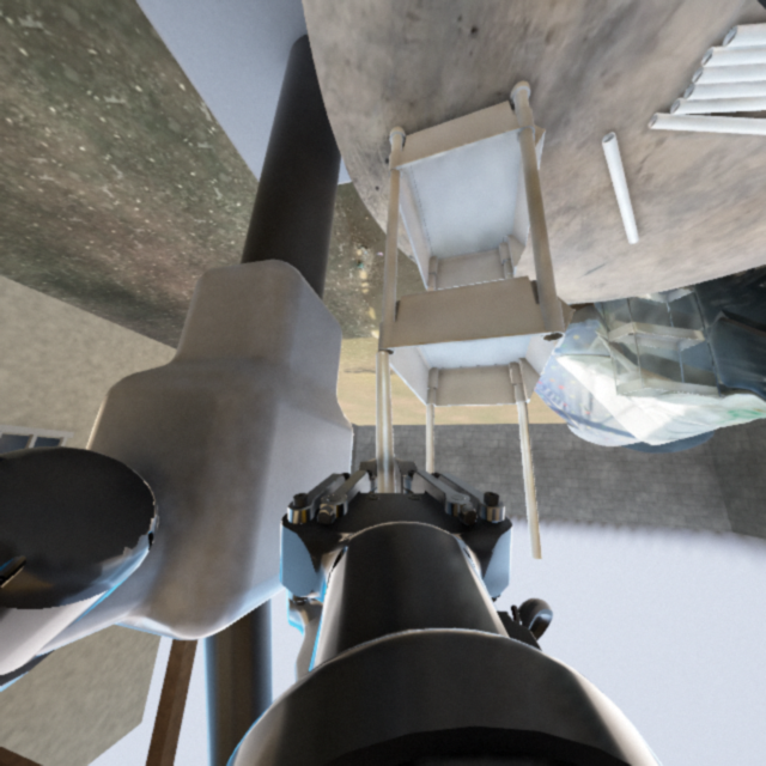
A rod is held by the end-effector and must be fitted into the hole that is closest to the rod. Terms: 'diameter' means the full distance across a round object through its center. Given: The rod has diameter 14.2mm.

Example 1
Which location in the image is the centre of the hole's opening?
(386, 352)
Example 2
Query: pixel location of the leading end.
(382, 355)
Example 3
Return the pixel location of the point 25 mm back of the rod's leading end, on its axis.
(383, 373)
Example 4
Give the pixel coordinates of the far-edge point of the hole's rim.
(386, 354)
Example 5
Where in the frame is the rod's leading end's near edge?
(382, 350)
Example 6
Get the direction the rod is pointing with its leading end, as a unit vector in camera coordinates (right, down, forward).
[-0.02, -0.80, 0.60]
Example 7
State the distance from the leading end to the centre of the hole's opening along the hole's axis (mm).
4
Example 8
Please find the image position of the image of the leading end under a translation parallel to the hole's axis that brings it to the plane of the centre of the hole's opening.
(382, 351)
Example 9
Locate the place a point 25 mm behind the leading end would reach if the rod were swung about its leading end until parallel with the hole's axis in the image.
(381, 378)
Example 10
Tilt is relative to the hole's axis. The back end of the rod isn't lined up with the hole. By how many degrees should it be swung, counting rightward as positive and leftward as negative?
-4°
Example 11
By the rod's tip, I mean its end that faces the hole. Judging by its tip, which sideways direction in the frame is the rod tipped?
Left
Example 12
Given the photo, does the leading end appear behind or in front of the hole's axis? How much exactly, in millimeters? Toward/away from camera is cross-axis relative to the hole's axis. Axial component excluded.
Hard to tell from this view: probably between 9 mm in front and 5 mm behind. I'd look again from closer, or from another side.
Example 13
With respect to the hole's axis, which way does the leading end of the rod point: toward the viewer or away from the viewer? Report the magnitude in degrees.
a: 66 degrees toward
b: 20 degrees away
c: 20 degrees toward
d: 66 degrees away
b
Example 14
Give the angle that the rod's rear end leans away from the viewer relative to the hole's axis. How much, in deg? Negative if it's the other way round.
-20
